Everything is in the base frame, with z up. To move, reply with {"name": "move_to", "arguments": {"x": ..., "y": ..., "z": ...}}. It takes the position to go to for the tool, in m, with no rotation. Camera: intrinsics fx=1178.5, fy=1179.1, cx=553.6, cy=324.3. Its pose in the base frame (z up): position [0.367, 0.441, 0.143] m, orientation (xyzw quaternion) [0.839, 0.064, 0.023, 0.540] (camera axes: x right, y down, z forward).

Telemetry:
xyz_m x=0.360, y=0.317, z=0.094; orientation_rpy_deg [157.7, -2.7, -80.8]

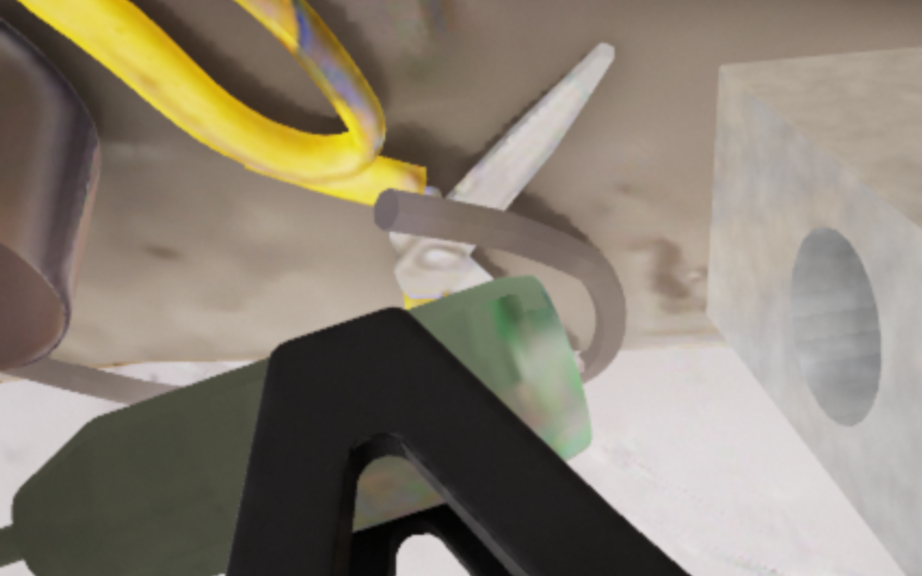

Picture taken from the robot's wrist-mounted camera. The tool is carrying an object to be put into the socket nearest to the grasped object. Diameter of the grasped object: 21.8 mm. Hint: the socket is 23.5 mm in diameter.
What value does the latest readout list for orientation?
[157.7, -2.7, -80.8]
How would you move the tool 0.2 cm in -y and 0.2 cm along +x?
{"name": "move_to", "arguments": {"x": 0.362, "y": 0.315, "z": 0.094}}
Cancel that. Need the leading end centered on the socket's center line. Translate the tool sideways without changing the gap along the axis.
{"name": "move_to", "arguments": {"x": 0.360, "y": 0.316, "z": 0.094}}
